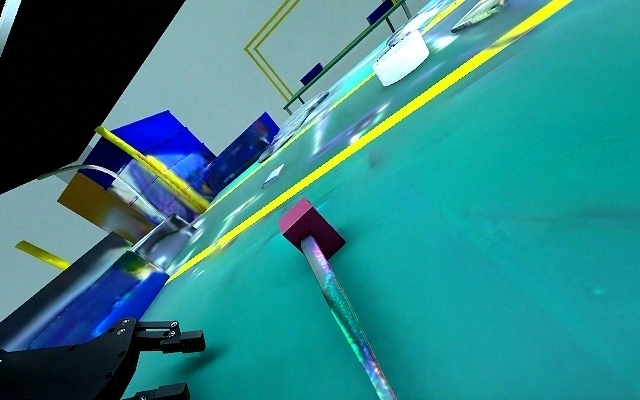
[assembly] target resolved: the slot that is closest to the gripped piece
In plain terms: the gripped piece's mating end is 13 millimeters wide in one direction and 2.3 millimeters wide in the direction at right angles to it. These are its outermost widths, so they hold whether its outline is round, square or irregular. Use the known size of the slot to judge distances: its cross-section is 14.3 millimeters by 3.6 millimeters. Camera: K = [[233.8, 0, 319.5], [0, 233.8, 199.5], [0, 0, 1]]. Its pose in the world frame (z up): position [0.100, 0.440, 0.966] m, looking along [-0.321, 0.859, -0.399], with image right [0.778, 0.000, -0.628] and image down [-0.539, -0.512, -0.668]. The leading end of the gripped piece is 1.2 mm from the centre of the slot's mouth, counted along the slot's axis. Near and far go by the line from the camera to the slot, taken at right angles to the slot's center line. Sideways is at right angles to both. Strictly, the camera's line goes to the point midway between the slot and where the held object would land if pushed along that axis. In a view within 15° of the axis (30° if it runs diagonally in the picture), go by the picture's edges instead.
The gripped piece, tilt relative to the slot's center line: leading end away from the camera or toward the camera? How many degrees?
2° toward
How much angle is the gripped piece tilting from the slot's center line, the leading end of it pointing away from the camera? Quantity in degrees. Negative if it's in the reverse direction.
-2
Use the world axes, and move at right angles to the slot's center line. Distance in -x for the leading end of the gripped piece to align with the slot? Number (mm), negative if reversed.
-1
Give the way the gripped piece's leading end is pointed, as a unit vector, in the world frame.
[-0.35, 0.94, 0.04]
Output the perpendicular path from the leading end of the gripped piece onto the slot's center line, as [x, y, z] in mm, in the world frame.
[0.6, 0.2, 1.4]
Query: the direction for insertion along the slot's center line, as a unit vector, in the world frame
[-0.36, 0.93, 0.00]
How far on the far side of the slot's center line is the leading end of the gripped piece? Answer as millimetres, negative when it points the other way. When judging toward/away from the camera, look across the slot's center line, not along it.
2
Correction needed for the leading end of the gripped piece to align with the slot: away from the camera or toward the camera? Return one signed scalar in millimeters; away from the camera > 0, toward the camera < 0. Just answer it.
-2
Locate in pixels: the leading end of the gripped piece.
[305, 238]
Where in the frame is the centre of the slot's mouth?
[304, 236]
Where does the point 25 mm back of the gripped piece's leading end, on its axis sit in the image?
[313, 254]
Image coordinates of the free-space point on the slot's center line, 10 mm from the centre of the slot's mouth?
[307, 241]
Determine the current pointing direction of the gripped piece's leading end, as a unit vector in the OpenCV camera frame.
[-0.30, -0.32, 0.90]
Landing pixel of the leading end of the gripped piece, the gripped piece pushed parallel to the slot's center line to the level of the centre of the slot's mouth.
[305, 238]
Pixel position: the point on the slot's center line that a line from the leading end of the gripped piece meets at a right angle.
[304, 237]
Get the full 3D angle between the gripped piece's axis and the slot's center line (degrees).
2
